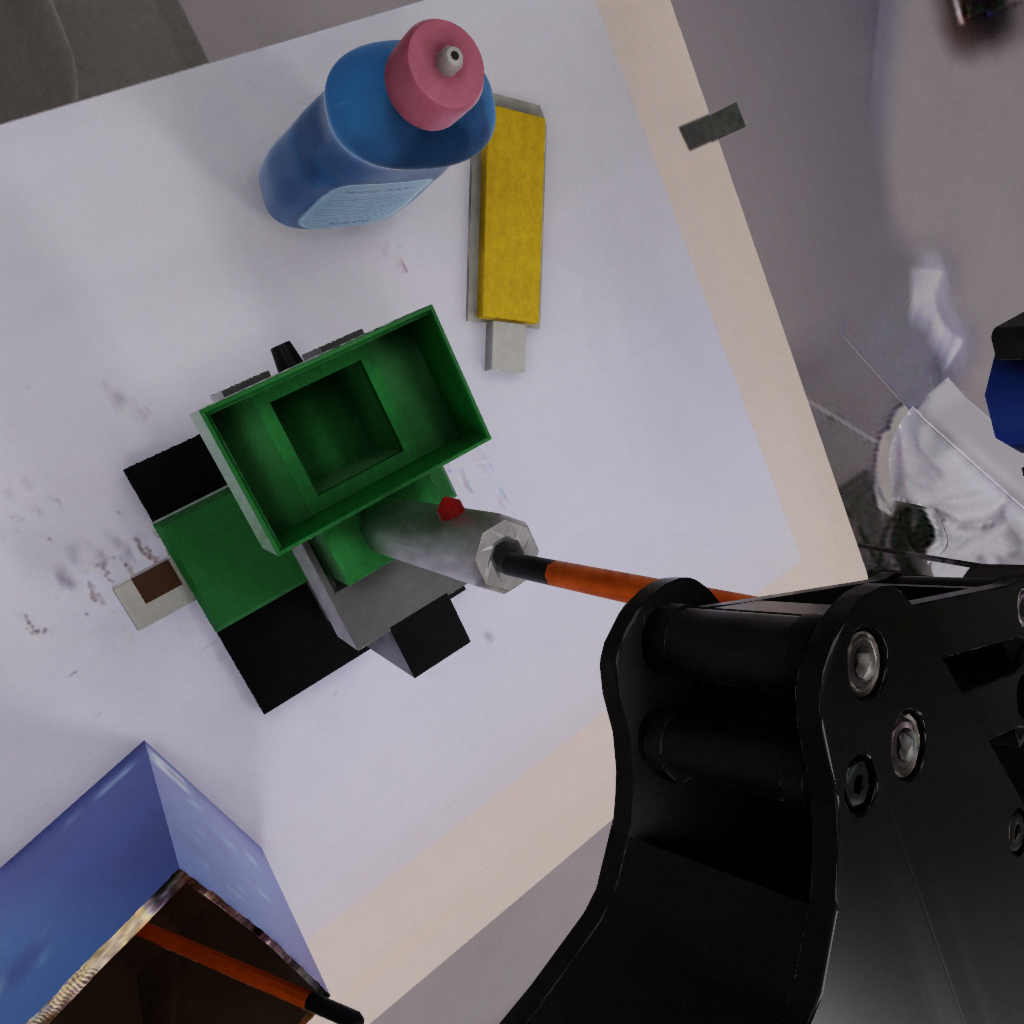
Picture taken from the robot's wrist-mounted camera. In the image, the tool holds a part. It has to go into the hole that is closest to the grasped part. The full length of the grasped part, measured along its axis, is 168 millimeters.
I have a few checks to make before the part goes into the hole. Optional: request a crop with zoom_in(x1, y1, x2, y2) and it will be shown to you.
zoom_in(450, 510, 560, 620)
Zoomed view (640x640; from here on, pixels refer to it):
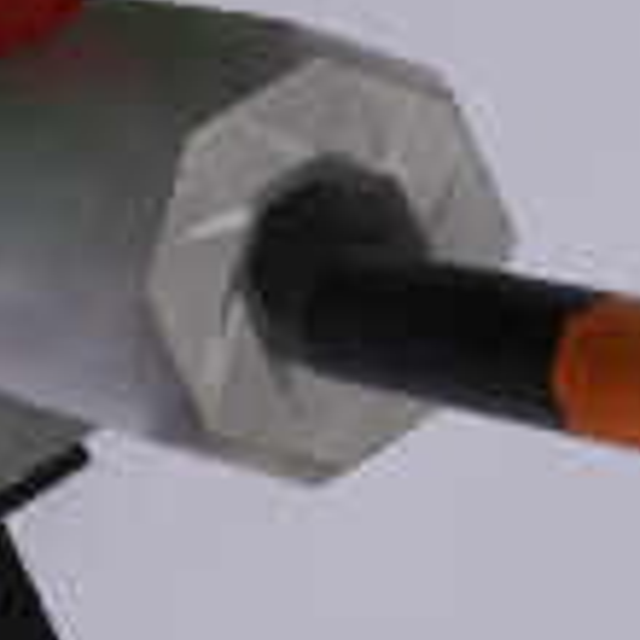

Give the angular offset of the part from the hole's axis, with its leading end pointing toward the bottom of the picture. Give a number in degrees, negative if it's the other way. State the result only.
1

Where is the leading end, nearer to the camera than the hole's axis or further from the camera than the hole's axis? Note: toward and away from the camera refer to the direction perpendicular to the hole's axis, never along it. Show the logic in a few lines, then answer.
Leading end at (330,311), hole at (334,263)
Gap along the axis ≈ 5.8 mm
Pushed straight in, it lands at (280,298)
Its miss has a component of 44.0 px nearer to the camera
Scale that way ≈ 16.45 px/mm
Offset = 44.0 / 16.45 = 2.7 mm
Final answer: nearer

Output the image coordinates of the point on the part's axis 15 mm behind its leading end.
(479,341)

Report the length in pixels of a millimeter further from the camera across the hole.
16.4

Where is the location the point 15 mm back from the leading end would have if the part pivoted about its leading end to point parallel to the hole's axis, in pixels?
(470,347)

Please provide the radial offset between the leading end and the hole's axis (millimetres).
3.7 mm

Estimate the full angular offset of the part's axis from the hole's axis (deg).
2°
